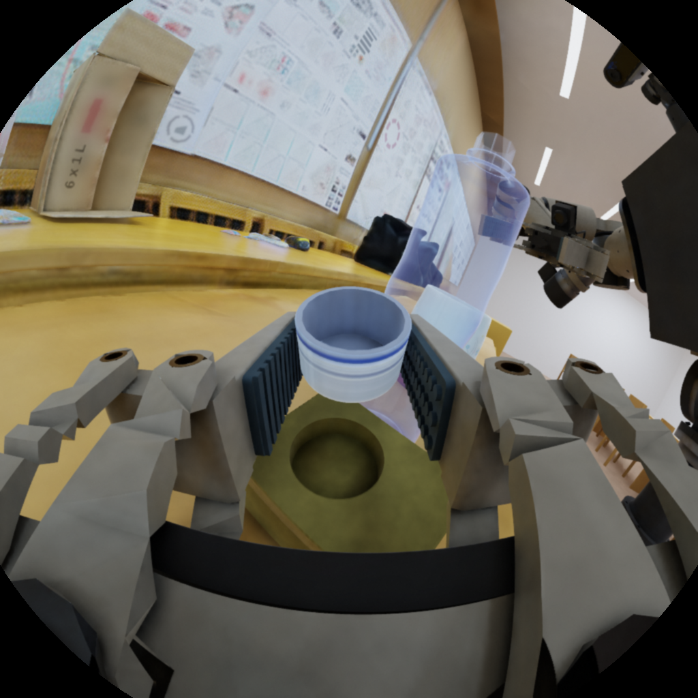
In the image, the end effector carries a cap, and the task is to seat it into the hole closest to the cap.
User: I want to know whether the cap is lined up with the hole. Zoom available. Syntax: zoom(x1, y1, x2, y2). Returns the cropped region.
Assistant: zoom(140, 180, 470, 510)
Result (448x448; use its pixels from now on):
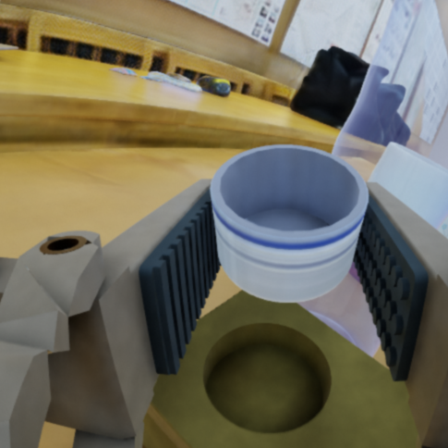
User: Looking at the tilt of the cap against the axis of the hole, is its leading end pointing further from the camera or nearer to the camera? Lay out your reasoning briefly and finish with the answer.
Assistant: Leading end at (285, 252)
20 mm back along its center line: (289, 186)
If it were straight, that would be at (295, 183)
The difference has a component of 3.5 px nearer to the camera
At about 2.45 px/mm, that's 3.5 / 2.45 = 1.4 mm
Its tail end leans asin(1.4 / 20) = 4° that way, so its leading end points further from the camera
Answer: further
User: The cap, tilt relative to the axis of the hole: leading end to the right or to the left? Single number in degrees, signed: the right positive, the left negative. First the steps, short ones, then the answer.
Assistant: Leading end at (285, 252)
20 mm back along its center line: (289, 186)
If it were straight, that would be at (295, 183)
The difference has a component of 5.5 px to the left
At about 4.65 px/mm, that's 5.5 / 4.65 = 1.2 mm
Its tail end leans asin(1.2 / 20) = 3° that way, so its leading end points to the right
Answer: 3
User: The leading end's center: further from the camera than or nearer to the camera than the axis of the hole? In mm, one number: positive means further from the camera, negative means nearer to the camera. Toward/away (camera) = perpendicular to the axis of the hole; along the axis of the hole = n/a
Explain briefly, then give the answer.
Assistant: Leading end at (285, 252), hole at (267, 373)
Gap along the axis ≈ 34.2 mm
Pushed straight in, it lands at (272, 332)
Its miss has a component of 41.4 px further from the camera
Scale that way ≈ 2.77 px/mm
Offset = 41.4 / 2.77 = 14.9 mm
Answer: 14.9
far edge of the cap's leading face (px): (291, 210)
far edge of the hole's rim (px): (275, 323)
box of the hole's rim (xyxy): [202, 322, 331, 433]
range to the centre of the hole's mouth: 11.3 cm
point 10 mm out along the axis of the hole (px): (270, 355)
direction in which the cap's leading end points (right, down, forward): [-0.04, 0.74, 0.68]
